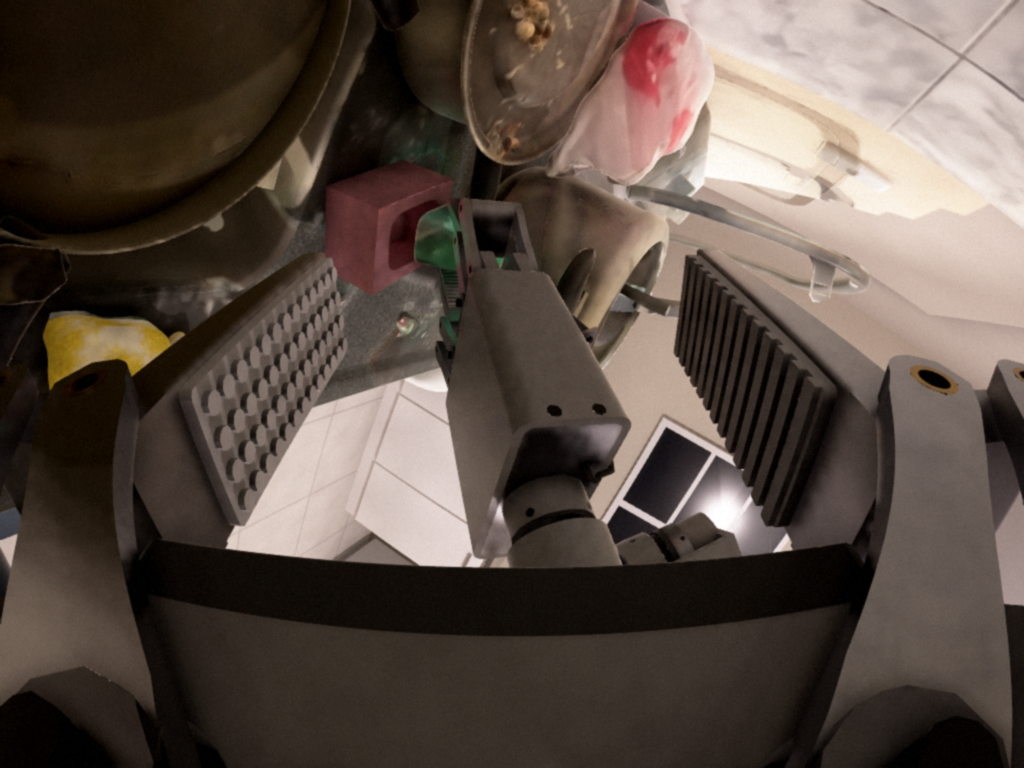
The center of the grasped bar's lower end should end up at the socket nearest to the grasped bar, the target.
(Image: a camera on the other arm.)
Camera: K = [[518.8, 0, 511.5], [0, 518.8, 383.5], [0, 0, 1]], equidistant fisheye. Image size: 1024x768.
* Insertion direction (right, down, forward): [-0.85, -0.48, 0.23]

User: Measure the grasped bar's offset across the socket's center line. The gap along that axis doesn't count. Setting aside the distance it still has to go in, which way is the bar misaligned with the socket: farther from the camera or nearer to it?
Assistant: Farther

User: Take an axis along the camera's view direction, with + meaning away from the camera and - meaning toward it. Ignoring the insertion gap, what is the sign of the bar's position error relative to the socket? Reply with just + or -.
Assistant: +
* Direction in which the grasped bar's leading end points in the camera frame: [-0.82, -0.51, 0.27]

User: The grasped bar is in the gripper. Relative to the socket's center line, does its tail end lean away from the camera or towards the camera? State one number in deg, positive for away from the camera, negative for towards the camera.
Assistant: -2.4
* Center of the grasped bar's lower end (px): (437, 232)
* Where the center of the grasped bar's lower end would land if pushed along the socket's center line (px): (430, 228)
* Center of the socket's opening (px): (413, 235)

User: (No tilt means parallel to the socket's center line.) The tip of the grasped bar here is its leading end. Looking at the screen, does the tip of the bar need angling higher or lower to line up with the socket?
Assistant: Lower

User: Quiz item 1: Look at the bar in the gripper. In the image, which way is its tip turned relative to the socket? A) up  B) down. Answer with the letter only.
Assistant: A

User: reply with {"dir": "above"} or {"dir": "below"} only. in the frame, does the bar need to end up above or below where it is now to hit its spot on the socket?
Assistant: {"dir": "below"}
